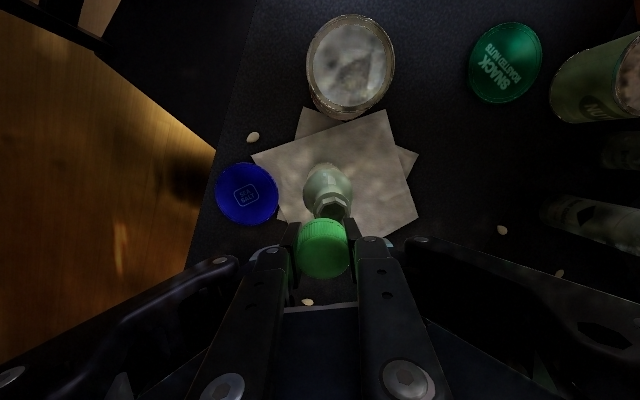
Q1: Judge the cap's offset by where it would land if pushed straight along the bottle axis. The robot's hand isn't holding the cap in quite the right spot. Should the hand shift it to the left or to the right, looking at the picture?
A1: It should shift it to the right.
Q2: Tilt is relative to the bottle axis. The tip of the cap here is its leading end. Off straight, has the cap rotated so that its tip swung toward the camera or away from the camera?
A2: Toward the camera
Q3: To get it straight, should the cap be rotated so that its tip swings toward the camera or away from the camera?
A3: Away from the camera
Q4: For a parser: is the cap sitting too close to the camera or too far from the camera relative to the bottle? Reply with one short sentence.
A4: It is too far from the camera.
